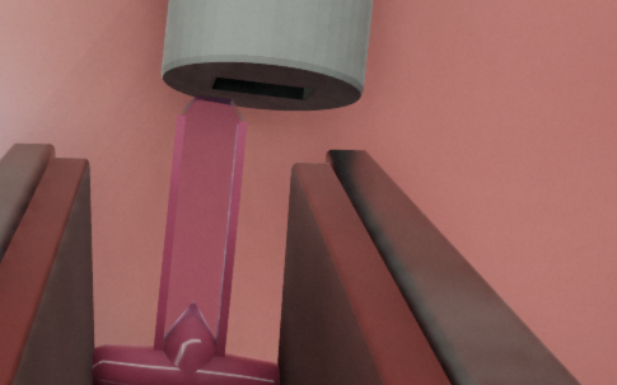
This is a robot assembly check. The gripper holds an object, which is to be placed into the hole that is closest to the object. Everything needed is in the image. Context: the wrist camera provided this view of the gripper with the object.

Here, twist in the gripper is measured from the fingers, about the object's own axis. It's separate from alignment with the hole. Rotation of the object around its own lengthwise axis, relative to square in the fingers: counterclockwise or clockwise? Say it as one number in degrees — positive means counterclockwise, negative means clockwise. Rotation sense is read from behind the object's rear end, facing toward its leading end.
-1
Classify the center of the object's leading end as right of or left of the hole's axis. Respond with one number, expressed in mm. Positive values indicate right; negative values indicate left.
-4.4
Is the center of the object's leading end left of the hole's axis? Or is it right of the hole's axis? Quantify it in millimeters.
Left, 4.4 mm
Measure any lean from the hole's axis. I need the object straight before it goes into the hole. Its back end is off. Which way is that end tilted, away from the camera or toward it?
Toward the camera.
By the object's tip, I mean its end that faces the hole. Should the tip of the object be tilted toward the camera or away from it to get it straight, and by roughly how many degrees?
Toward the camera, 2°
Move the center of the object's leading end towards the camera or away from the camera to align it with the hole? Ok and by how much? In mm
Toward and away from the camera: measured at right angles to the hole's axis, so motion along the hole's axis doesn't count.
Away, 7.7 mm
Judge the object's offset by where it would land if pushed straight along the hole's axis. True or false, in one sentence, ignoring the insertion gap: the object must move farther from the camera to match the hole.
True, it must move farther from the camera.
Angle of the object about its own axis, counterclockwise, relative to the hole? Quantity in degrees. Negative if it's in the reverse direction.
2
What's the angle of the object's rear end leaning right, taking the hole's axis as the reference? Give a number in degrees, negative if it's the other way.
1
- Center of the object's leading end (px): (213, 99)
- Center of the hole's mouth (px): (260, 88)
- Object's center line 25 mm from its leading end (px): (186, 371)
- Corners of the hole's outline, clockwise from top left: (216, 77), (312, 88), (302, 99), (211, 88)
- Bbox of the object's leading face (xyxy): [183, 93, 245, 105]
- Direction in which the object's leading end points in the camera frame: [0.10, -0.99, 0.04]
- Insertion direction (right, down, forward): [0.11, -0.99, 0.00]
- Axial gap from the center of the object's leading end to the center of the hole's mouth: 3.2 mm
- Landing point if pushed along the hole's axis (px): (217, 65)
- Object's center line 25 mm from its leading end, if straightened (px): (184, 370)
